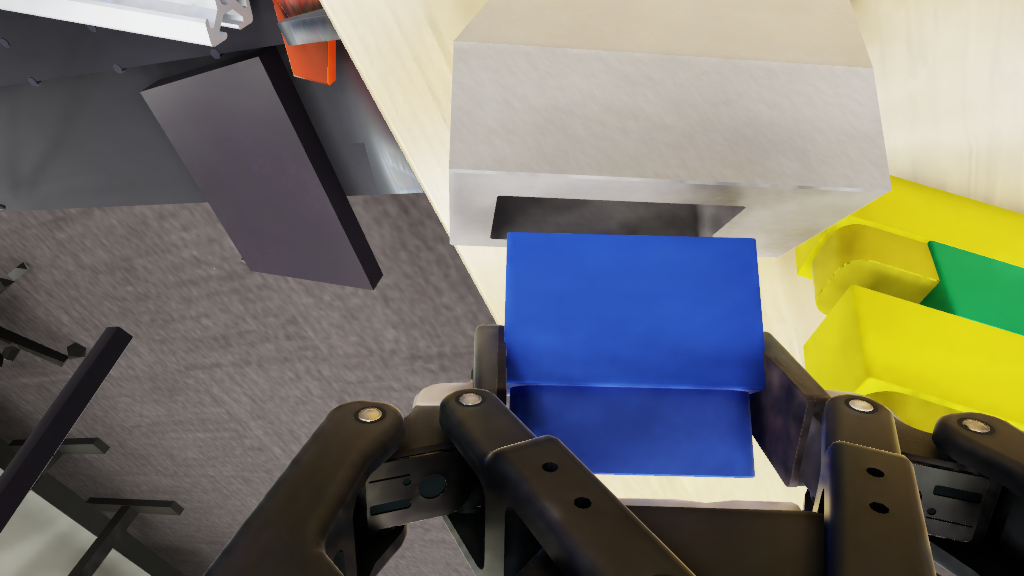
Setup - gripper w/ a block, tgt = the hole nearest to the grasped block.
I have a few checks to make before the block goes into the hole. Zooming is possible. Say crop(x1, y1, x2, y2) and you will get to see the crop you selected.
crop(330, 26, 880, 576)
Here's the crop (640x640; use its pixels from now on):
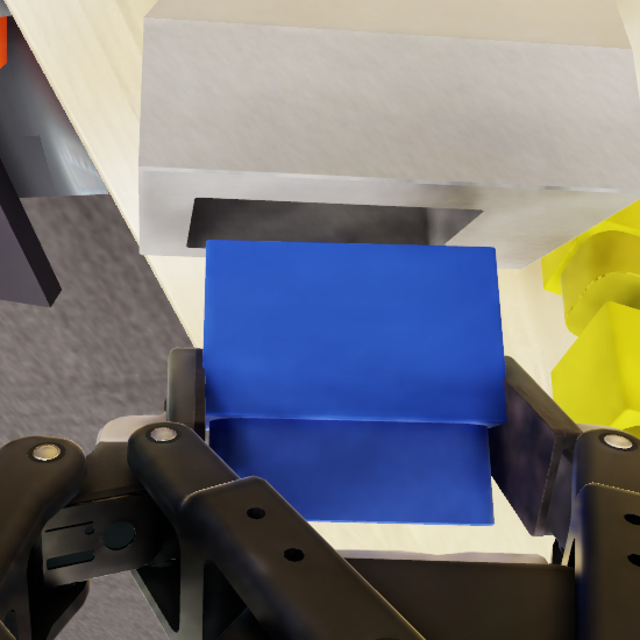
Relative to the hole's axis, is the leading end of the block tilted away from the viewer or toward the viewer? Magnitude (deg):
Away, 1°
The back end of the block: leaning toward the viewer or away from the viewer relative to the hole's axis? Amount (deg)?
Toward, 1°
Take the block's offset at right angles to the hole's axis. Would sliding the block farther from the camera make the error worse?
No
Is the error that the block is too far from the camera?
No
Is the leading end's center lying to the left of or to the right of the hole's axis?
Right
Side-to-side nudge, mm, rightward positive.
-3.2 mm
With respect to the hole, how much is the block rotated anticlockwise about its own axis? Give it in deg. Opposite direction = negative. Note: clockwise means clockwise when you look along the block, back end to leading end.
+5
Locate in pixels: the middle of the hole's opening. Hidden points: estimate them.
(324, 230)
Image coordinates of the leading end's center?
(338, 265)
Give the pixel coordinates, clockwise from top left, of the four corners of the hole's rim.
(194, 197), (485, 210), (429, 257), (185, 247)
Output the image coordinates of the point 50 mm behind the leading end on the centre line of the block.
(344, 482)
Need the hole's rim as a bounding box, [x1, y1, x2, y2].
[185, 197, 485, 257]
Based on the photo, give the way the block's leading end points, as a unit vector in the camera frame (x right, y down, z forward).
[0.02, -0.96, 0.27]
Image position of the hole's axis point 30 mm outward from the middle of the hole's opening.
(328, 350)
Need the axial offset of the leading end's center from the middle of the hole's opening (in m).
0.0100 m
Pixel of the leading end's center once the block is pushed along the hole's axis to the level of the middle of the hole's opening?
(337, 226)
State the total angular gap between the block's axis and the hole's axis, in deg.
1°
